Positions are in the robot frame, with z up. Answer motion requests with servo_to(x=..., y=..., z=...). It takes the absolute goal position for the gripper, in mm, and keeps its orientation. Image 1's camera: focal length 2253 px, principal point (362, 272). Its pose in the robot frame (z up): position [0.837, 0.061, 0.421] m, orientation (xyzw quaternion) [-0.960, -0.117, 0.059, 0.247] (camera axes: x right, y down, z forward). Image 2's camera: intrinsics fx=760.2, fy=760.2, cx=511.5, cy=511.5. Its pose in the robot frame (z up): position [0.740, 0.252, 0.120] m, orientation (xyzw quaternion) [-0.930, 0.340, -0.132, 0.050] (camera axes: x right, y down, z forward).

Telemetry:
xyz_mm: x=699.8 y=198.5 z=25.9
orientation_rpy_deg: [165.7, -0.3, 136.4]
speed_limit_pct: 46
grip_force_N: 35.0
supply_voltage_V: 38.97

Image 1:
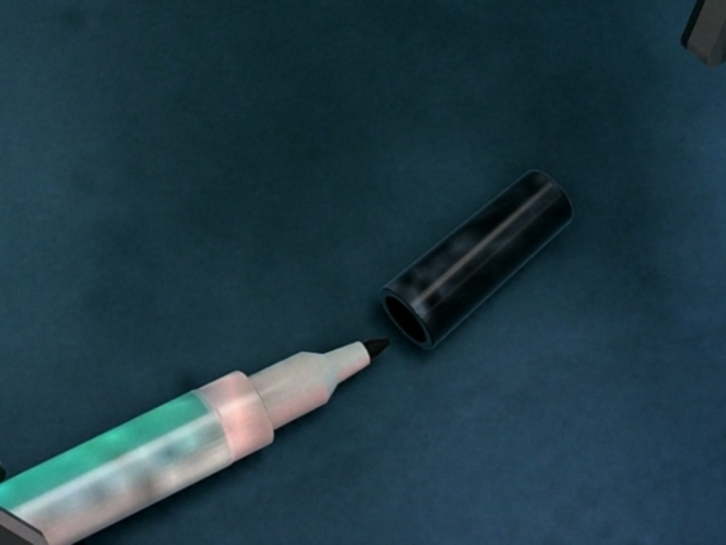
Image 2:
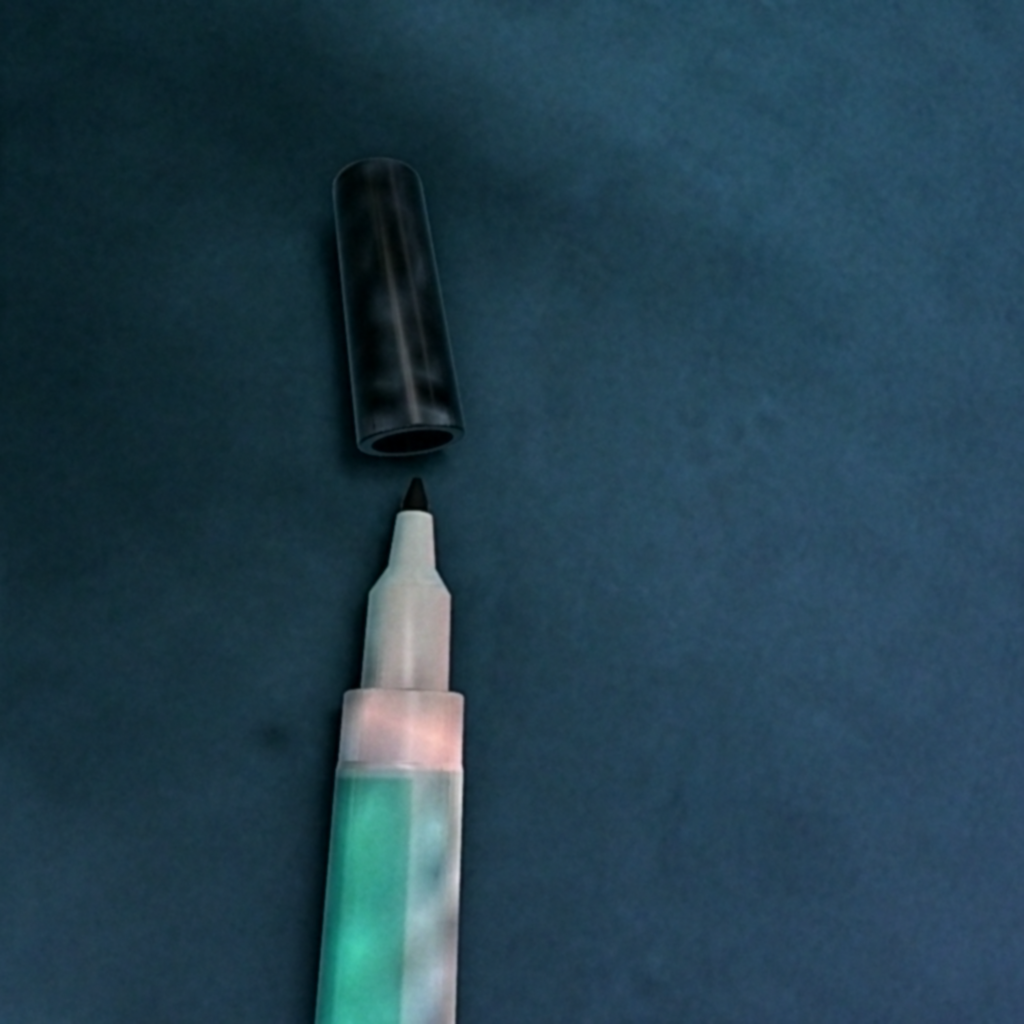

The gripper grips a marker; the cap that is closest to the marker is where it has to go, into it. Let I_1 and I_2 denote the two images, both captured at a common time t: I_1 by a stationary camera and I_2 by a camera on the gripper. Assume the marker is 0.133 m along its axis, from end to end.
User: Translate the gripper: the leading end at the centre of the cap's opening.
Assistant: servo_to(x=702.5, y=203.0, z=28.2)

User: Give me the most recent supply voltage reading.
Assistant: 38.97 V

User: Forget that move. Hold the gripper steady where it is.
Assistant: servo_to(x=699.8, y=198.5, z=25.9)
